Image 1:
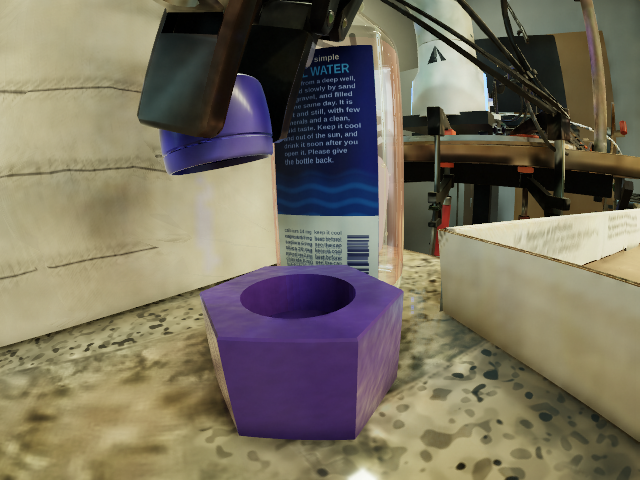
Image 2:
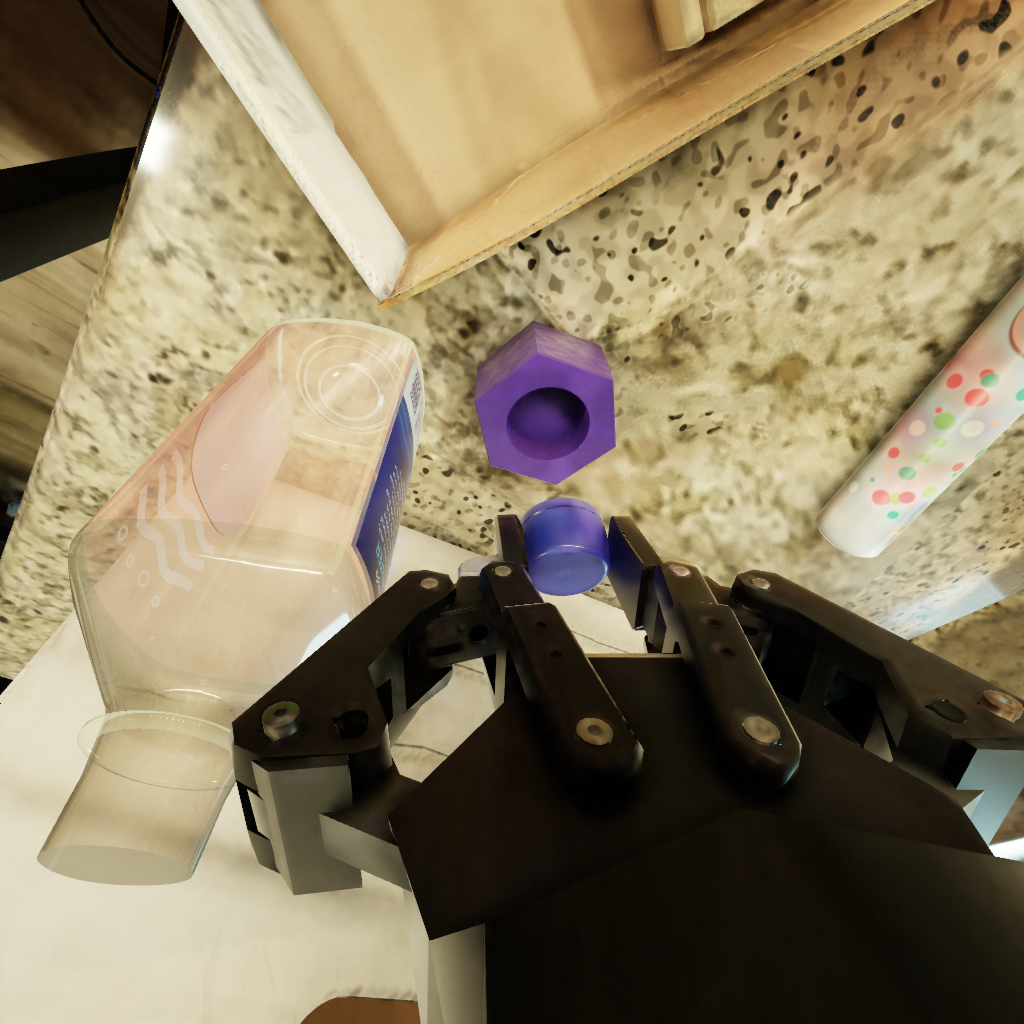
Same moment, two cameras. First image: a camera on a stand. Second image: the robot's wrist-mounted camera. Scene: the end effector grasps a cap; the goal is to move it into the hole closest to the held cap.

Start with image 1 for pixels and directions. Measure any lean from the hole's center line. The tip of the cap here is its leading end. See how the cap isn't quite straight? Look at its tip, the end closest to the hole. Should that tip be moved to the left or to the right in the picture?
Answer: Left

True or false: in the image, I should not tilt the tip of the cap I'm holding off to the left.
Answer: False

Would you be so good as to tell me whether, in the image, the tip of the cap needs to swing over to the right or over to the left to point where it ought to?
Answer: It needs to swing 7° over to the left.

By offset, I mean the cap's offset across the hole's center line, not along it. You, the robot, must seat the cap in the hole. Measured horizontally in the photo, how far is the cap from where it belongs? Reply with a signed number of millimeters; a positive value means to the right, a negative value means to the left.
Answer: -18.8 mm

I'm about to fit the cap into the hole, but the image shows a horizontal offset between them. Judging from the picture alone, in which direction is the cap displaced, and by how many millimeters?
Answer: Left, 18.8 mm.

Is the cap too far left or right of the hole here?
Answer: left

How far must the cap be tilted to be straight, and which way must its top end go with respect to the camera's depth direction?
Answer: 2 degrees, top end toward the camera

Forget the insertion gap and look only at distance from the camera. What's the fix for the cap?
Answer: Move it toward the camera.

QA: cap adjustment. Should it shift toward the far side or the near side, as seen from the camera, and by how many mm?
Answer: Near side, 5.3 mm
